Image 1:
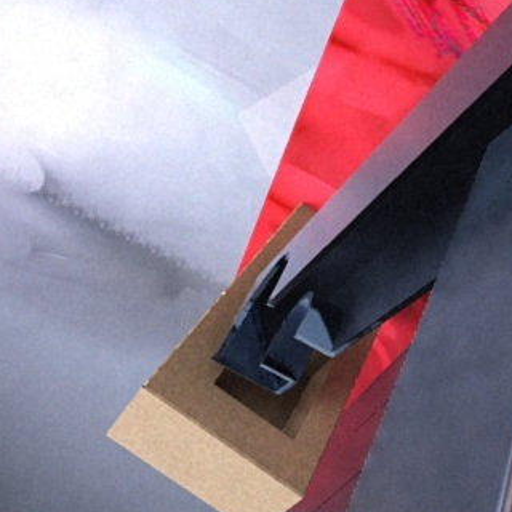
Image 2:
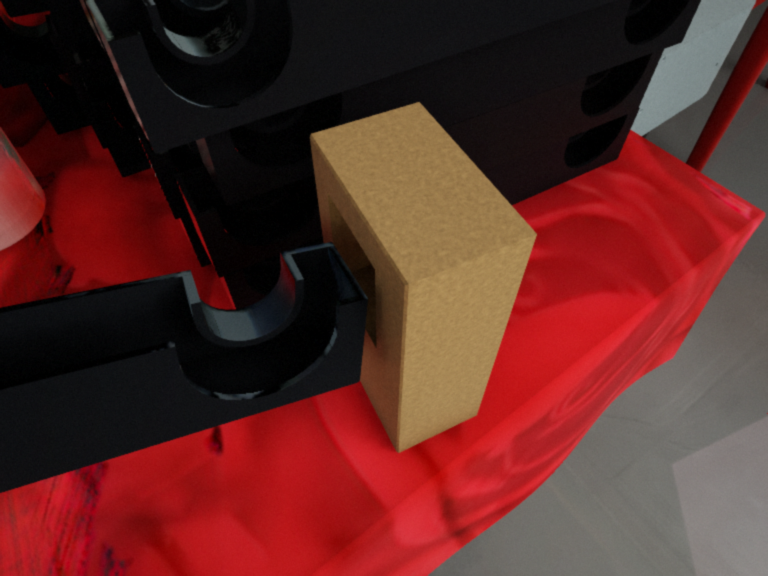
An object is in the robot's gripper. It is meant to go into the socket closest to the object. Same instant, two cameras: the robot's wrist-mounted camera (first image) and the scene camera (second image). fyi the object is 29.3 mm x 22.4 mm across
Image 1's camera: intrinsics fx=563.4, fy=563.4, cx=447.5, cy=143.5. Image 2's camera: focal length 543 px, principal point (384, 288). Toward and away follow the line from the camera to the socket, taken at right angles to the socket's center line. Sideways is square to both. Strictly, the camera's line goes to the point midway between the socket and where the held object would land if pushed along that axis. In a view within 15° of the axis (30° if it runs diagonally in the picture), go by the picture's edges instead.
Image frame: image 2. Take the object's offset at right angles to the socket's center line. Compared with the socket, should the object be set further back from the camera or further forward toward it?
Further back
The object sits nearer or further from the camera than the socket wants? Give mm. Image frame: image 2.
Nearer, 5.0 mm.
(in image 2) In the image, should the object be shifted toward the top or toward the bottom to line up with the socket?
Toward the top
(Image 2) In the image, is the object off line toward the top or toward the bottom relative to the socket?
Toward the bottom
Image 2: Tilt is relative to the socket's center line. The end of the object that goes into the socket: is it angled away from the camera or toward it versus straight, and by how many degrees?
Away from the camera, 6.8°
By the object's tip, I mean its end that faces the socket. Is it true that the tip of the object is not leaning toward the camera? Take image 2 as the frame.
Yes
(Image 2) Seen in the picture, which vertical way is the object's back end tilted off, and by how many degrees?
Up, 7.2°
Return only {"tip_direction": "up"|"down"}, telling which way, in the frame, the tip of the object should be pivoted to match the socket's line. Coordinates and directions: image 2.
{"tip_direction": "up"}
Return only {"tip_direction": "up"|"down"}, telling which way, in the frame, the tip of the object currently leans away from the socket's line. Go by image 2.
{"tip_direction": "down"}
